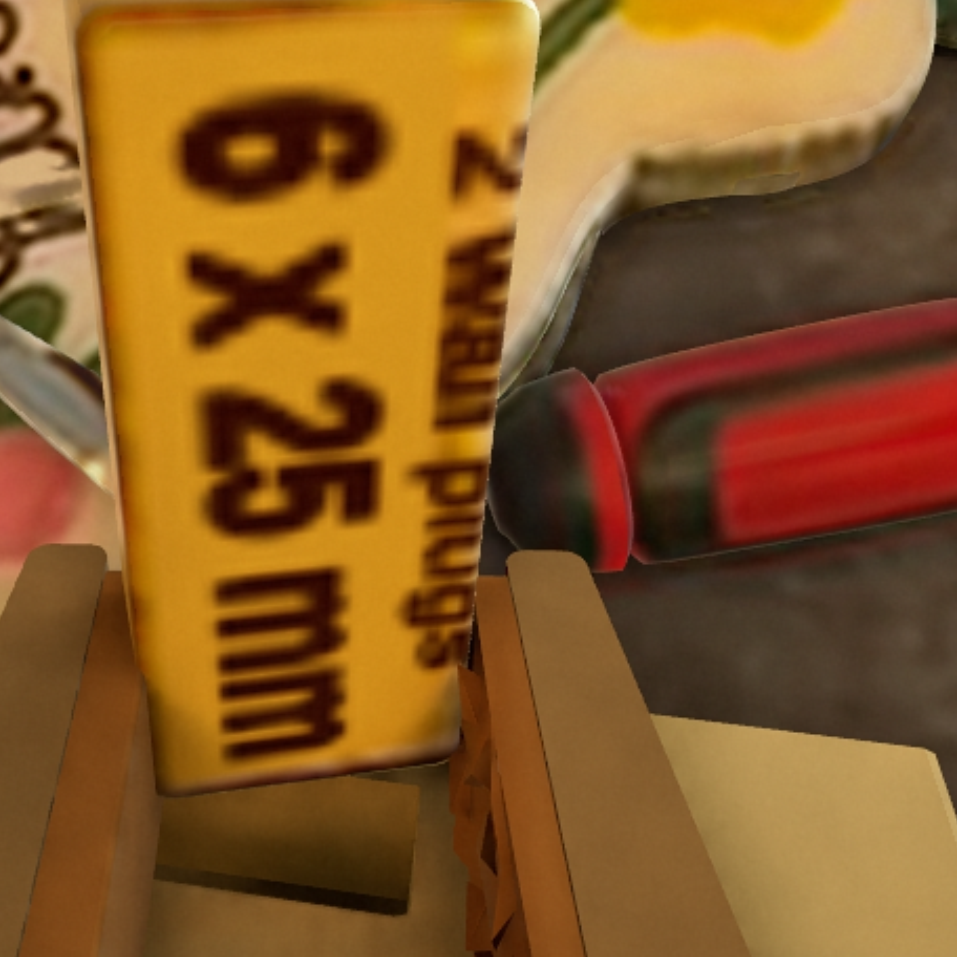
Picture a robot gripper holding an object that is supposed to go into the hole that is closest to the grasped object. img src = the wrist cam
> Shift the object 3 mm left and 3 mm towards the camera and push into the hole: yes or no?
No. Roll the object 19.8 degrees clockwise, as seen from its tail end. Then make that move, and guide it straight in.

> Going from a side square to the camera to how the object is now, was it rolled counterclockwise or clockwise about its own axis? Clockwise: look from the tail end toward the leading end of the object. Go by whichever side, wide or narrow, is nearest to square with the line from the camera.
counterclockwise

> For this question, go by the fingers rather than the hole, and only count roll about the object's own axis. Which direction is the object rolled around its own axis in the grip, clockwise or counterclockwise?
counterclockwise

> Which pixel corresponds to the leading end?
[294, 739]

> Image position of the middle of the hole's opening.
[248, 825]

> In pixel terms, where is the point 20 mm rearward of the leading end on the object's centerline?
[299, 450]

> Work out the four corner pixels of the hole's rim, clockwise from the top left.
[108, 743], [423, 786], [409, 918], [61, 866]

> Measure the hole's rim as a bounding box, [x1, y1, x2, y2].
[61, 743, 423, 918]

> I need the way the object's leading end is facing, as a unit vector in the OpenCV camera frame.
[-0.02, 0.81, 0.59]

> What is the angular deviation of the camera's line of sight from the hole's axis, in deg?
37.8

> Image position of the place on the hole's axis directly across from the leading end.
[247, 787]

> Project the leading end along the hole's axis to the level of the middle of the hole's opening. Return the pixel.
[293, 776]

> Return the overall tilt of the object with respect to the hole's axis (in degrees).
0.5
